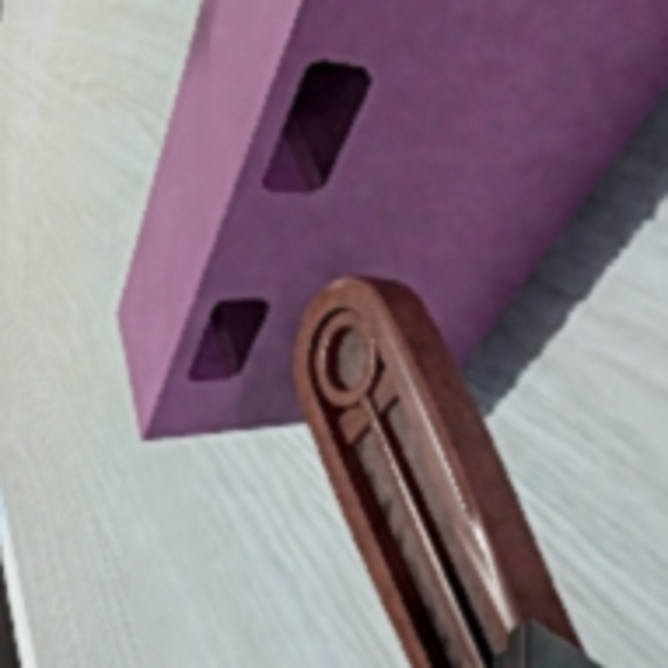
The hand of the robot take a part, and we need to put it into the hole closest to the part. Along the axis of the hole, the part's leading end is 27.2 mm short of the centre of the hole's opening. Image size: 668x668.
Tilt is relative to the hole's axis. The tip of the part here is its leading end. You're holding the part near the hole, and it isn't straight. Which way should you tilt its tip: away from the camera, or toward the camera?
away
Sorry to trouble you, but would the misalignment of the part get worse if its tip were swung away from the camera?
No
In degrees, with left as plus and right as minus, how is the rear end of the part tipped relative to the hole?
-2°
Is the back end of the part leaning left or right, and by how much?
Right, 2°
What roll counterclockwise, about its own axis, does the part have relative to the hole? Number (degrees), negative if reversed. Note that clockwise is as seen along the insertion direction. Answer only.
-12
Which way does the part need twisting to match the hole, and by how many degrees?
Counterclockwise, 12°
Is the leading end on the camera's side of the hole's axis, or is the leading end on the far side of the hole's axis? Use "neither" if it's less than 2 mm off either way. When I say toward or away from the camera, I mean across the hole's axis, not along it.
Far side
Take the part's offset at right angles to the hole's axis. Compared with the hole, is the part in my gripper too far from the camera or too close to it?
It's too far from the camera.
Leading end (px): (335, 295)
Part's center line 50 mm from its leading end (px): (452, 561)
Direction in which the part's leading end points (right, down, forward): [-0.40, -0.75, 0.52]
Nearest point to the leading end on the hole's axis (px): (362, 239)
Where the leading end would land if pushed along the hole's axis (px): (293, 189)
